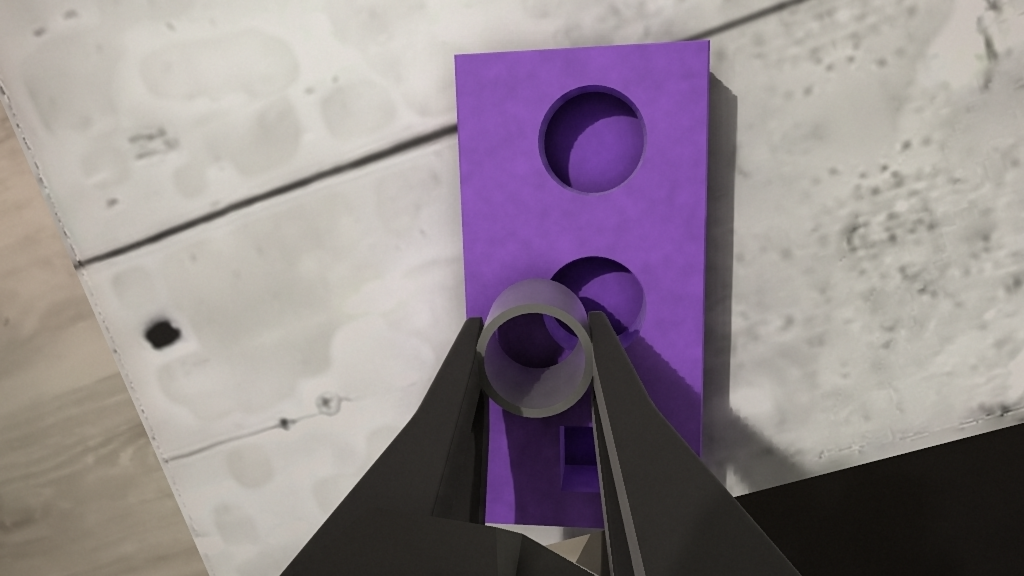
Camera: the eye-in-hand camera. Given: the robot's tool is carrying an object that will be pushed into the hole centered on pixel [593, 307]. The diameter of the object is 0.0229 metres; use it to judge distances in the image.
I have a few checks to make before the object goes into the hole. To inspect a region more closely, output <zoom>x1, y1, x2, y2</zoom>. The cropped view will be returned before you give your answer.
<zoom>390, 190, 700, 500</zoom>
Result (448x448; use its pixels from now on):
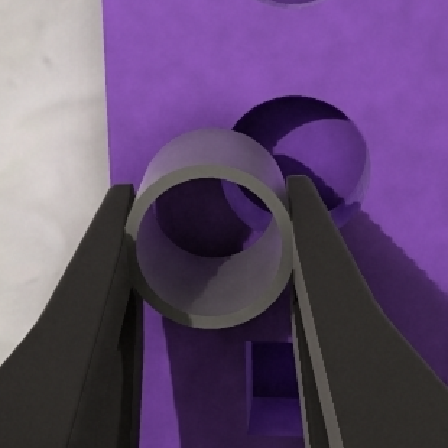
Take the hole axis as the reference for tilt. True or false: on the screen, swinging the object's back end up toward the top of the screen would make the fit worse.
False
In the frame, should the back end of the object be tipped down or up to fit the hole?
up
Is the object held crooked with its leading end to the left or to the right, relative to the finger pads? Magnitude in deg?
0 degrees
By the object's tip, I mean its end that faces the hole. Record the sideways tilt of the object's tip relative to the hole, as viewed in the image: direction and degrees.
Left, 5°
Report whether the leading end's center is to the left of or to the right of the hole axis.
left
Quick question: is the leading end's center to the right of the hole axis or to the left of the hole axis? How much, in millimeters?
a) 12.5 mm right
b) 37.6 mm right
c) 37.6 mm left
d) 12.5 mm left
d
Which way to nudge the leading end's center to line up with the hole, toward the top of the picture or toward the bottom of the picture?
up
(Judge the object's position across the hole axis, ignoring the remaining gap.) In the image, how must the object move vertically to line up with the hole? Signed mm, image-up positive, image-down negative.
+4.4 mm
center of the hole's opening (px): [294, 170]
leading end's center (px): [213, 199]
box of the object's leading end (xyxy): [140, 127, 286, 268]
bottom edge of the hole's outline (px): [292, 242]
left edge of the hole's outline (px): [219, 167]
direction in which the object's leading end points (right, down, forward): [0.06, -0.21, 0.98]
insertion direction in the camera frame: [0.14, -0.18, 0.97]
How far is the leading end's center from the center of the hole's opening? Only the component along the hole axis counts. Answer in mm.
Hard to tell from nearly end-on: probably 1 to 17 mm. A look from the side would help.
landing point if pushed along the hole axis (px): [215, 194]
